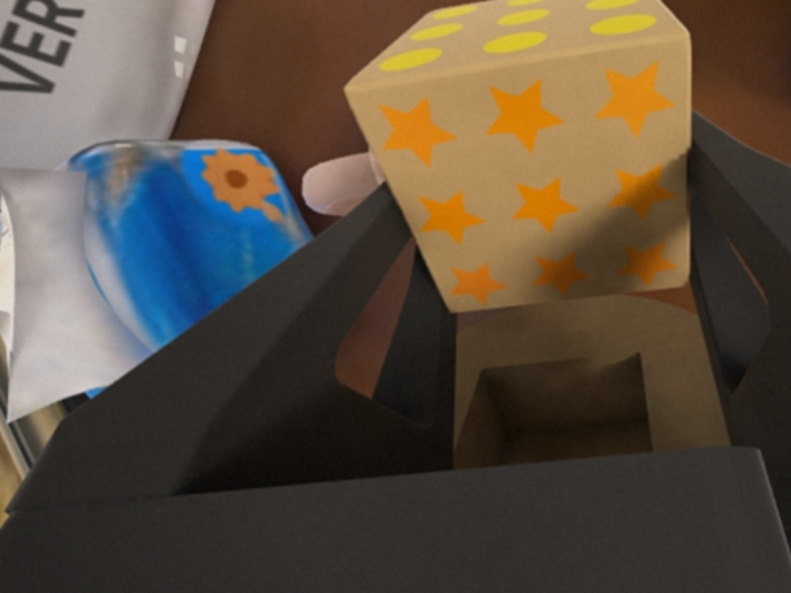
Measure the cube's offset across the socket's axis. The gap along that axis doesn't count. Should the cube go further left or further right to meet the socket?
left
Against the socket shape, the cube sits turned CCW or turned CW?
CCW
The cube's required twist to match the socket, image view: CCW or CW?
CW
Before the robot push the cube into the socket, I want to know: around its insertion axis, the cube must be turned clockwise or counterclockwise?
Clockwise
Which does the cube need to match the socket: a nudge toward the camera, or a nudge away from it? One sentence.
It needs a nudge toward the camera.
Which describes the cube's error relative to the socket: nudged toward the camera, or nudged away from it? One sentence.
It's nudged away from the camera.
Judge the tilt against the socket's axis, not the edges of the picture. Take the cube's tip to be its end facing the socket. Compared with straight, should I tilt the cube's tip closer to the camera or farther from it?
Closer to the camera.
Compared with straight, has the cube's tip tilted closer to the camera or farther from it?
Farther from the camera.
